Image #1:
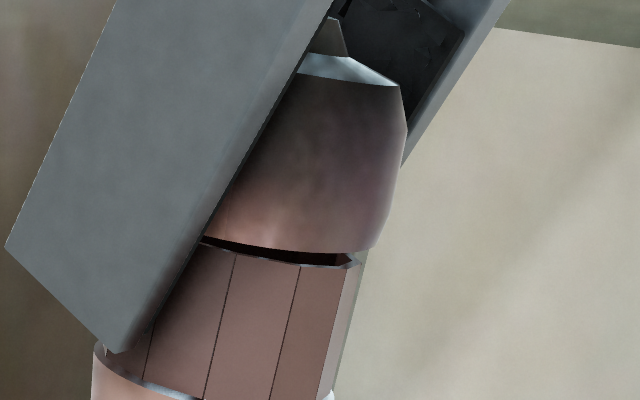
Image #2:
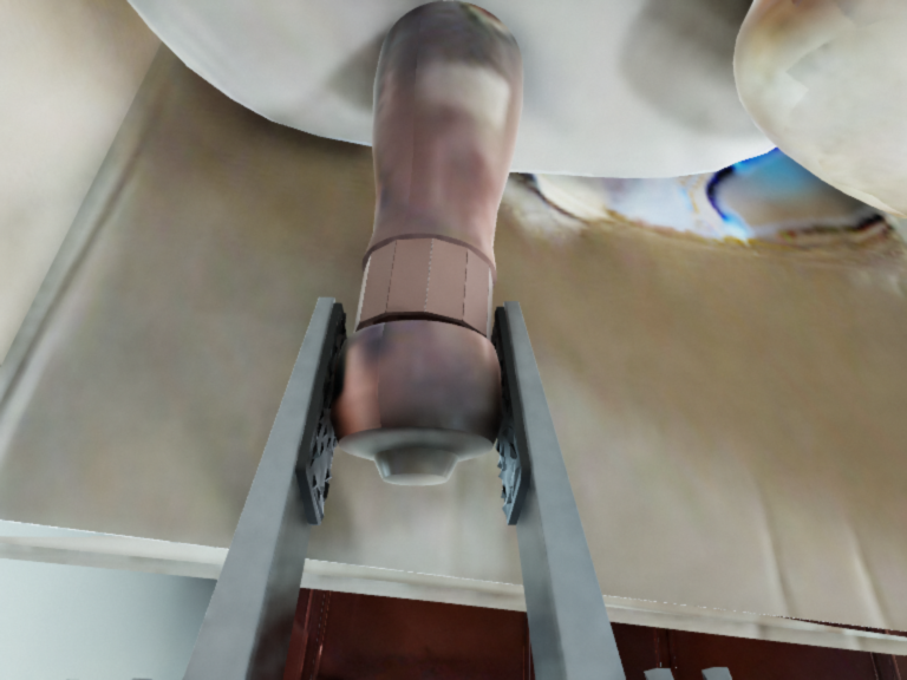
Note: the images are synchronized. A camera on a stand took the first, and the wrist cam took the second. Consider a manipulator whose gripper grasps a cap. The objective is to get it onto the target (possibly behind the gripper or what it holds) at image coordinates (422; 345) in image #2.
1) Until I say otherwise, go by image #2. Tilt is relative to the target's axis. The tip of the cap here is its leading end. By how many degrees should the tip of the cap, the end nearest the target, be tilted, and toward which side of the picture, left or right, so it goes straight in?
4° to the right
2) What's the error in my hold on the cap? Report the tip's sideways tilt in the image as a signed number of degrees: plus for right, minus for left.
-4°
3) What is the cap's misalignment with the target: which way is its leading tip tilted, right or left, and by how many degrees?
Left, 4 degrees
